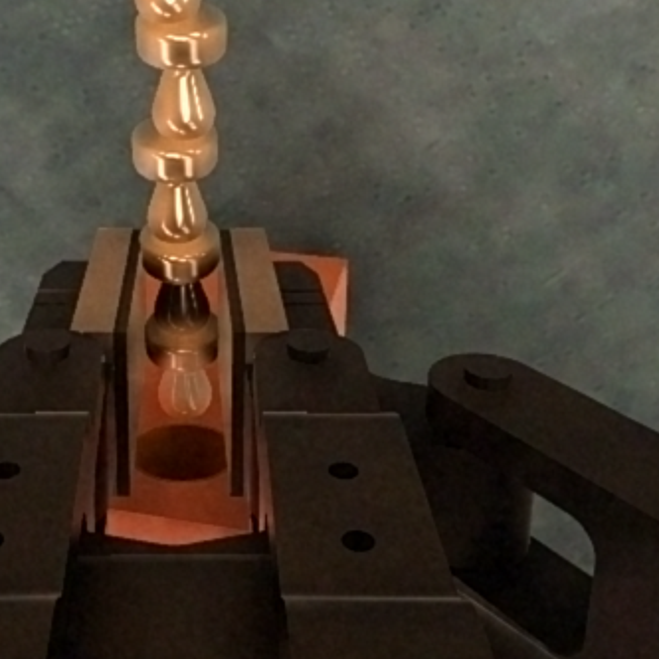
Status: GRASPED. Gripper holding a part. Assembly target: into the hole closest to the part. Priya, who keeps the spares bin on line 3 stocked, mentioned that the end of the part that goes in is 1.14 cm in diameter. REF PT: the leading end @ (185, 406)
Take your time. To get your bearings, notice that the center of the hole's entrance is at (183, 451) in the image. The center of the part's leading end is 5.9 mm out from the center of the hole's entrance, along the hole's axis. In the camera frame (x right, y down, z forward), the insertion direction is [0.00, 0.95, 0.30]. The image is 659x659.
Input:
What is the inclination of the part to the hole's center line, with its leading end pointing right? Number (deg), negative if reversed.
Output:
1
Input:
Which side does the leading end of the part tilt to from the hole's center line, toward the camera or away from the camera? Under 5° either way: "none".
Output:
Away
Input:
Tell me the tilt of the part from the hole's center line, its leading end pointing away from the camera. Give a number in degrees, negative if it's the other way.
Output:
14
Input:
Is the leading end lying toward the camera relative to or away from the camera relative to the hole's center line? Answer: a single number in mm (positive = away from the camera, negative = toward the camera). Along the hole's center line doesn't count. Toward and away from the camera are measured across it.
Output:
3.6
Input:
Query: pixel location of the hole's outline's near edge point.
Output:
(183, 480)
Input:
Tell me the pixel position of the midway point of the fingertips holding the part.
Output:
(180, 309)
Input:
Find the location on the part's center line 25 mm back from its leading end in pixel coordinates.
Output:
(180, 278)
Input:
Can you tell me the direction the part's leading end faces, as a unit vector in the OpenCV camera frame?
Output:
[0.02, 0.85, 0.52]
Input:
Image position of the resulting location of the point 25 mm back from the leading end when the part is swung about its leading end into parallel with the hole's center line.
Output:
(184, 257)
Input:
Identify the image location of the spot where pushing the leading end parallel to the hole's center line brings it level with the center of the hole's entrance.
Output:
(185, 439)
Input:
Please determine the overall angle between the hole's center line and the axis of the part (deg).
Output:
14°
